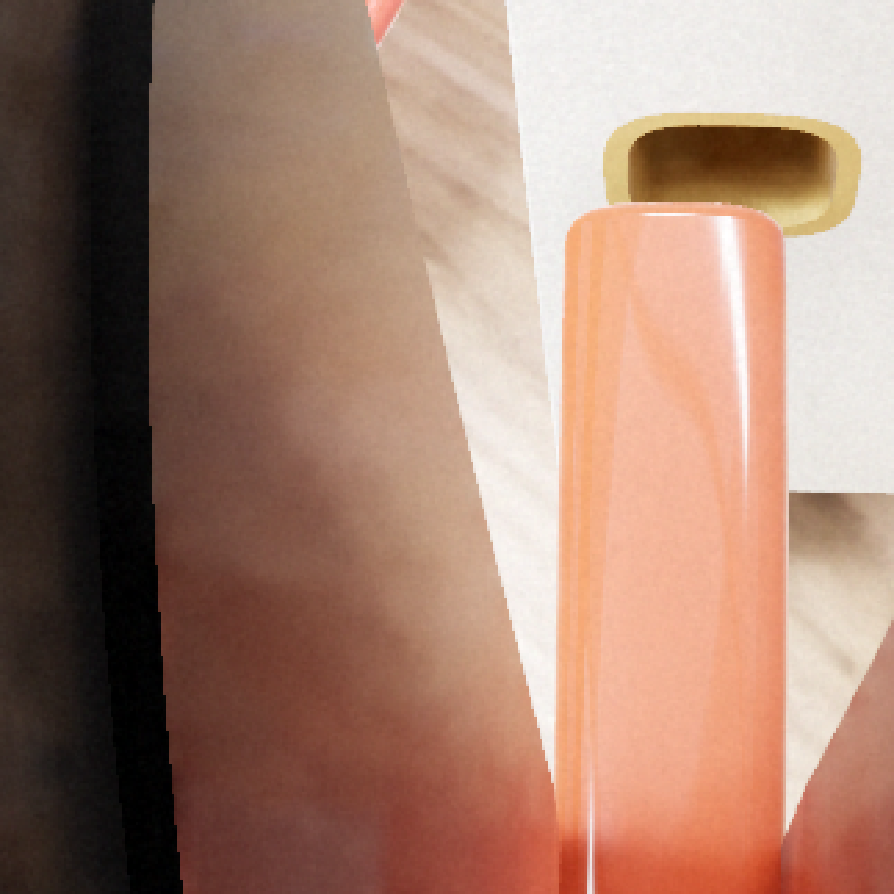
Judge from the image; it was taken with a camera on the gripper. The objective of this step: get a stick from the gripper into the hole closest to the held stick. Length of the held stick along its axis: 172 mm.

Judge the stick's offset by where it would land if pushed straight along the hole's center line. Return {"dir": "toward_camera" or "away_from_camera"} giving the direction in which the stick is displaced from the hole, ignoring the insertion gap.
{"dir": "toward_camera"}
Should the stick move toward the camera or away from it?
away
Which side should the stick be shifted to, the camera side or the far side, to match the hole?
The far side, 3.8 mm.
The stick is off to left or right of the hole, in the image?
Left
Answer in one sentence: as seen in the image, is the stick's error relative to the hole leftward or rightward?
Its error is leftward.
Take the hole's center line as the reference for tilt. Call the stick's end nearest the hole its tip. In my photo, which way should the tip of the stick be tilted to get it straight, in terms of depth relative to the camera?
Away from the camera
